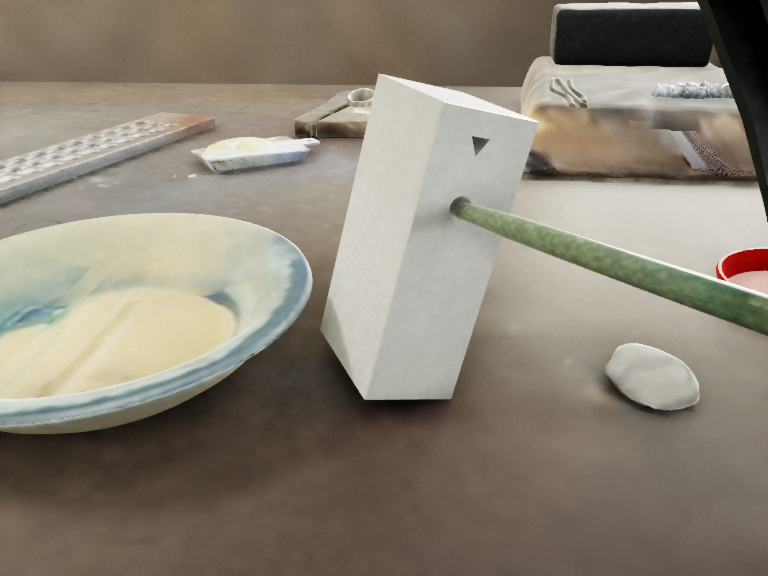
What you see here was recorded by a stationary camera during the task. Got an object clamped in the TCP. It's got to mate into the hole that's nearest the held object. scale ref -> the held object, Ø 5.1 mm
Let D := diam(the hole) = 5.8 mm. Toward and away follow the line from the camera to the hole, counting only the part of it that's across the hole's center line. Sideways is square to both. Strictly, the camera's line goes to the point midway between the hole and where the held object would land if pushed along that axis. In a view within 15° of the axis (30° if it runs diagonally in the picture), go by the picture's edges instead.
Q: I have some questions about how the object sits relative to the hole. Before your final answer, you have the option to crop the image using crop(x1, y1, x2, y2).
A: crop(430, 180, 530, 280)
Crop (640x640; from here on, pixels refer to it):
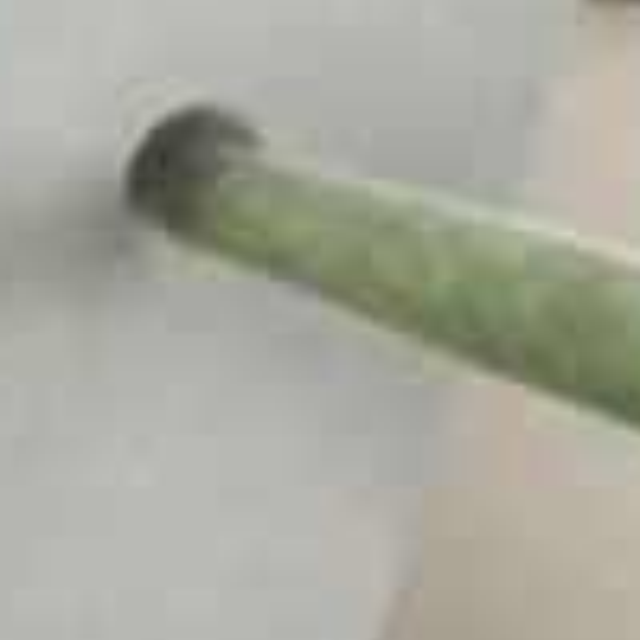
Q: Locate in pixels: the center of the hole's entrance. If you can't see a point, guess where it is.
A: (196, 179)
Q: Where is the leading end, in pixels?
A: (193, 190)
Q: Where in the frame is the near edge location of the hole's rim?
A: (141, 141)
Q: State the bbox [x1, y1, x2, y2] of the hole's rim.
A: [125, 104, 265, 254]
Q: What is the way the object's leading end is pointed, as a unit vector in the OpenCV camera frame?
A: [-0.39, -0.27, 0.88]
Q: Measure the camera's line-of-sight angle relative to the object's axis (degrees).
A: 31°
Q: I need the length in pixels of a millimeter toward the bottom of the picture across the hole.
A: 27.3
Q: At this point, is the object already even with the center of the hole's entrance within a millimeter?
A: yes
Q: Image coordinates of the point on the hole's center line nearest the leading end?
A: (199, 182)
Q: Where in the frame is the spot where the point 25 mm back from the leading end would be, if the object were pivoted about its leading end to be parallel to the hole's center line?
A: (552, 440)
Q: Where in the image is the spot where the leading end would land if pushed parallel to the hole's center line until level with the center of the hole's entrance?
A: (189, 188)
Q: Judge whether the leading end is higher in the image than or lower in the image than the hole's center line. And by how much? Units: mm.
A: lower, 0.4 mm
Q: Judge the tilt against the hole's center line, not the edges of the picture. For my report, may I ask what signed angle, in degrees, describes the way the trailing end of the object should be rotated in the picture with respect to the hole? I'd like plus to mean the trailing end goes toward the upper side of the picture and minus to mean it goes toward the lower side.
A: -8°
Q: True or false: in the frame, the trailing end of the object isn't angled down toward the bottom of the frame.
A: True
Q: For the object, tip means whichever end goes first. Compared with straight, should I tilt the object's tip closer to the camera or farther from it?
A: Closer to the camera.
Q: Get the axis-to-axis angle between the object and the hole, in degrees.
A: 9°
